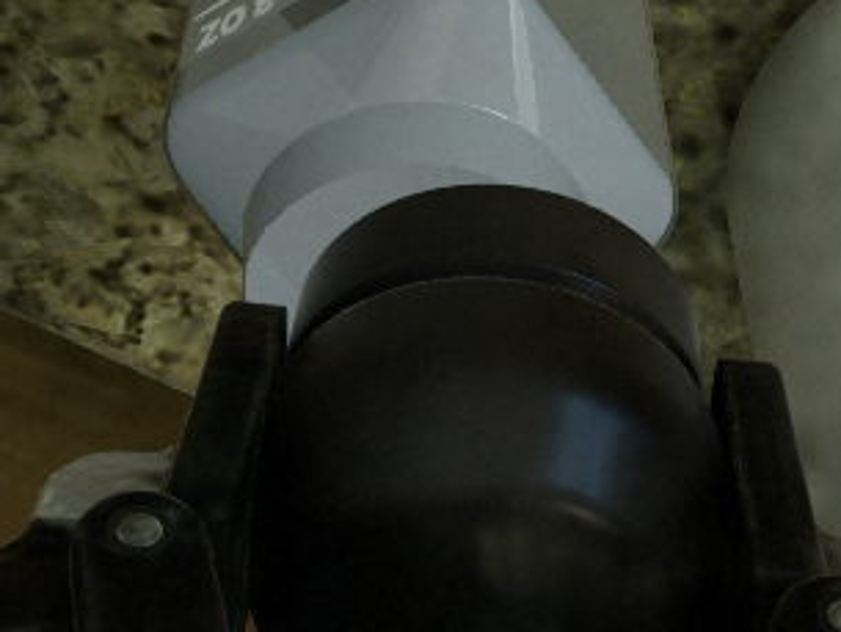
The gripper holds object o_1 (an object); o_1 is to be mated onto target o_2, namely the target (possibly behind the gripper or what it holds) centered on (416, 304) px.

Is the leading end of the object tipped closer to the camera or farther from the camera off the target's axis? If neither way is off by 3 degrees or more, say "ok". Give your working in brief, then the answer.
Leading end at (495, 340)
30 mm back along its center line: (484, 546)
If it were straight, that would be at (502, 548)
The difference has a component of 1.7 px closer to the camera
At about 6.54 px/mm, that's 1.7 / 6.54 = 0.3 mm
Its rear end leans asin(0.3 / 30) = 1° that way, so its leading end points farther from the camera
Final answer: ok

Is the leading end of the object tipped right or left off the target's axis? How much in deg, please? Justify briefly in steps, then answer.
Leading end at (495, 340)
30 mm back along its center line: (484, 546)
If it were straight, that would be at (502, 548)
The difference has a component of 17.7 px left
At about 9.77 px/mm, that's 17.7 / 9.77 = 1.8 mm
Its rear end leans asin(1.8 / 30) = 3° that way, so its leading end points right
Final answer: Right, 3 degrees

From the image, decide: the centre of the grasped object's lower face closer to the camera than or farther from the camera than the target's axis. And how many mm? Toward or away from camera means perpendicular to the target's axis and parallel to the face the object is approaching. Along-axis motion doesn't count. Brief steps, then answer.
Leading end at (495, 340), target at (416, 304)
Gap along the axis ≈ 4.4 mm
Pushed straight on, it lands at (494, 314)
Its miss has a component of 9.6 px farther from the camera
Scale that way ≈ 6.24 px/mm
Offset = 9.6 / 6.24 = 1.5 mm
Final answer: Farther, 1.5 mm
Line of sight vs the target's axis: 43 degrees
